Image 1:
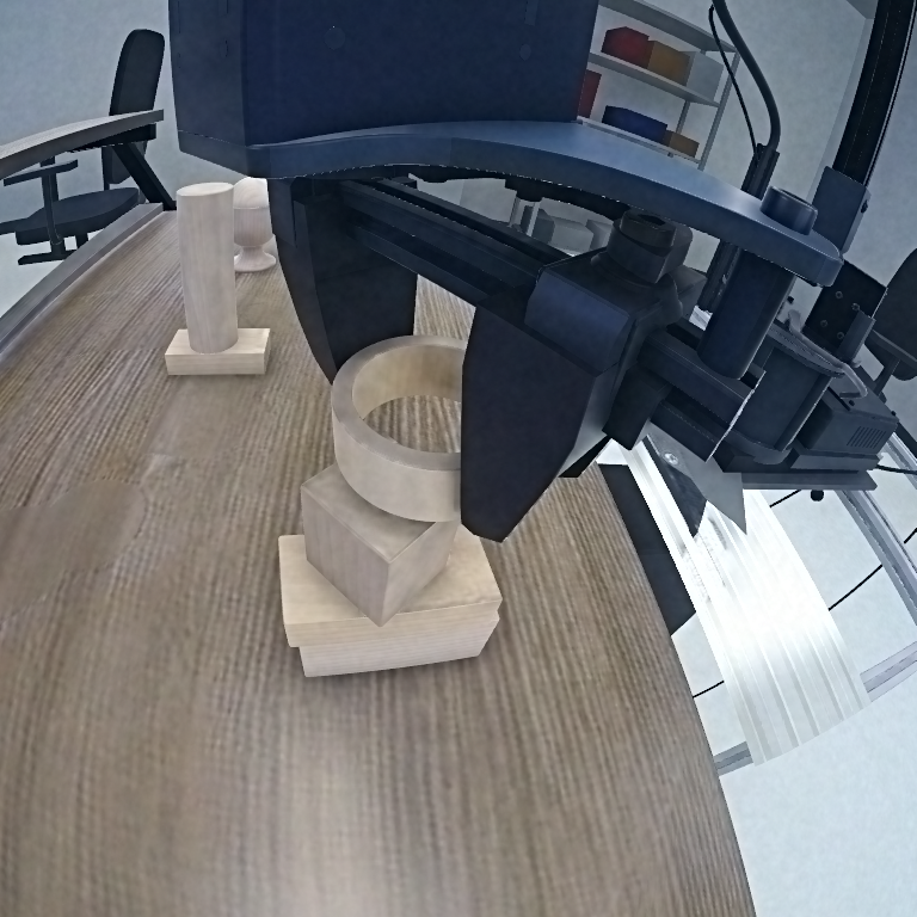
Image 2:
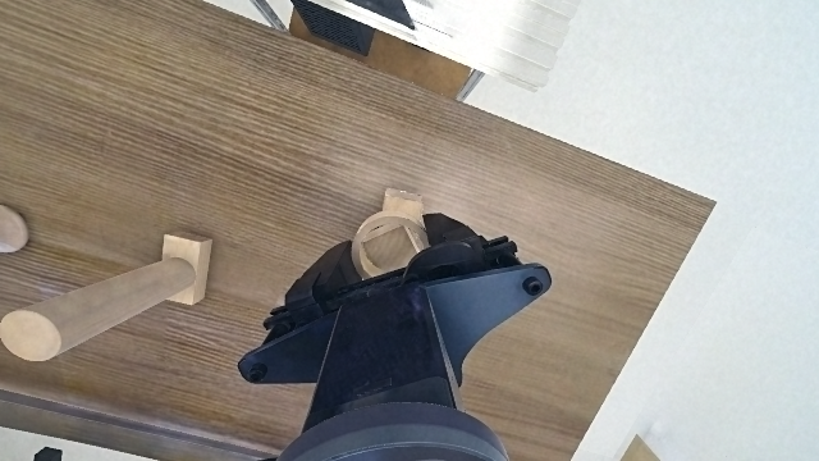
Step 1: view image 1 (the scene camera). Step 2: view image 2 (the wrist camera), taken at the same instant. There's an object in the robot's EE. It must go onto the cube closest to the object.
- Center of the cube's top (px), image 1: (385, 488)
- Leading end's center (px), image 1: (428, 444)
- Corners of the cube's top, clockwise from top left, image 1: (296, 482), (384, 429), (473, 493), (389, 564)
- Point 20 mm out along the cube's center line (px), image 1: (394, 421)
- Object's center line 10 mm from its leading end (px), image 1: (433, 409)
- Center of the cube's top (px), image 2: (392, 253)
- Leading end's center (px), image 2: (392, 245)
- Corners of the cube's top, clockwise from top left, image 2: (360, 243), (404, 223), (423, 263), (381, 282)
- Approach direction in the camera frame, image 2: [-0.03, -0.20, 0.98]
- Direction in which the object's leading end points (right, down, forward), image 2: [-0.06, -0.28, 0.96]
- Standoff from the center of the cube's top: 12.2 mm
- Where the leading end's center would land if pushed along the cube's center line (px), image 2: (392, 240)
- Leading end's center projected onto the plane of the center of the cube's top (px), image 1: (421, 482)

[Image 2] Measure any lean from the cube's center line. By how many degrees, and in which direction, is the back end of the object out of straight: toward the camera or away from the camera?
4°, away from the camera

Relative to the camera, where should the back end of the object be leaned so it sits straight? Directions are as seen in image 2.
Toward the camera

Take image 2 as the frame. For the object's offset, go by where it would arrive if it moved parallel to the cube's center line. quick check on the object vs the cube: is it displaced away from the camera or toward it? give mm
toward the camera, 8.8 mm

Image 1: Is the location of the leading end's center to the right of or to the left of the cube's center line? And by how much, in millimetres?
8.0 mm right

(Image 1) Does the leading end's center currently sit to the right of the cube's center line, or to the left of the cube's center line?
Right
